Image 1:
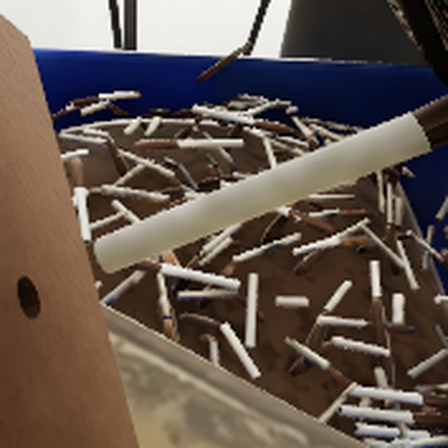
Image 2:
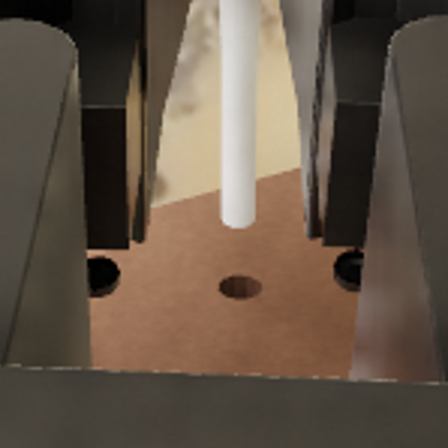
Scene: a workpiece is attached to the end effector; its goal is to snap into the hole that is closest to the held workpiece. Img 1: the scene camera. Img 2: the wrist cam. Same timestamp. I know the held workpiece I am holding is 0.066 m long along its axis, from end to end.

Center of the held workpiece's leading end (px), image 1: (102, 256)
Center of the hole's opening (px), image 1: (28, 297)
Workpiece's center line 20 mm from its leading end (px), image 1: (249, 198)
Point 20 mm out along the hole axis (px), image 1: (165, 249)
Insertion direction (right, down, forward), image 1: [-0.90, 0.35, 0.26]
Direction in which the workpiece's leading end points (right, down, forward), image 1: [-0.88, 0.37, 0.28]
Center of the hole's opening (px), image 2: (240, 287)
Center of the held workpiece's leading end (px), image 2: (238, 219)
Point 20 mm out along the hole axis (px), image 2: (241, 159)
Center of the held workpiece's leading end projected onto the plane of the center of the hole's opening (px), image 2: (237, 296)
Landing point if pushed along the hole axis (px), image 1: (19, 286)
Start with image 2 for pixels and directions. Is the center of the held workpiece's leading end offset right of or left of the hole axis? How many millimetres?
0.4 mm left
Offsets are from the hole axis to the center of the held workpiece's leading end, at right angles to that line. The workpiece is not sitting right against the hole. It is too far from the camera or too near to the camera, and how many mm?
Too near to the camera, by 2.3 mm.
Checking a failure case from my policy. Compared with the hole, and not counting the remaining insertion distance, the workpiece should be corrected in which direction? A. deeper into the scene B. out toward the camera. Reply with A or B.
A
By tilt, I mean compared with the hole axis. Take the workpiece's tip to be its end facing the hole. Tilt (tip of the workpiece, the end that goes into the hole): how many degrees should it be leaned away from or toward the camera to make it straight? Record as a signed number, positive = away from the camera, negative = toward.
-2°
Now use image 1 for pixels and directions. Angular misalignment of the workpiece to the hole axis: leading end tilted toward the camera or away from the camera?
Away
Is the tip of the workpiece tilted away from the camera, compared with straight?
Yes
